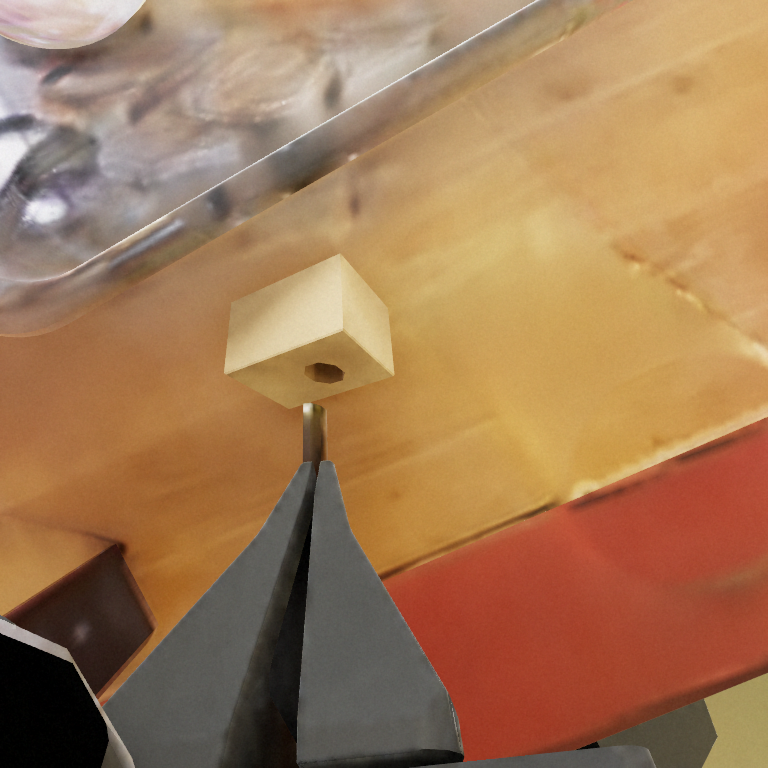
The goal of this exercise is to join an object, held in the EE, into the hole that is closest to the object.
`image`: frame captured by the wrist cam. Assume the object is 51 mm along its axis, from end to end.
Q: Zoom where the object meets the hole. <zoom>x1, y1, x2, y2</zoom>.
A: <zoom>250, 330, 420, 500</zoom>
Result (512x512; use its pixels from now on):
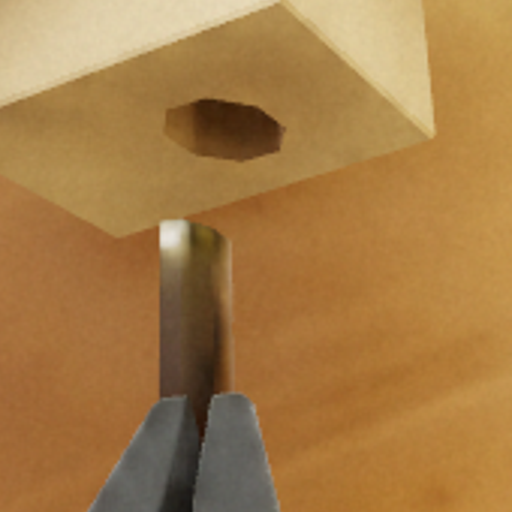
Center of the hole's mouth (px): [224, 131]
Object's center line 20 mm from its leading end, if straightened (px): [196, 411]
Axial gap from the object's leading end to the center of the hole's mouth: 12.3 mm
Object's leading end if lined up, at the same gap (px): [226, 230]
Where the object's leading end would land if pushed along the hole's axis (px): [195, 133]
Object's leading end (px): [196, 232]
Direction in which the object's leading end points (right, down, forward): [-0.08, -0.87, 0.49]
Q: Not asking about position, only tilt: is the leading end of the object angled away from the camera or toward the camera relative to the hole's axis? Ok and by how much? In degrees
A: Away, 1.4 degrees
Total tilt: 1.4 degrees
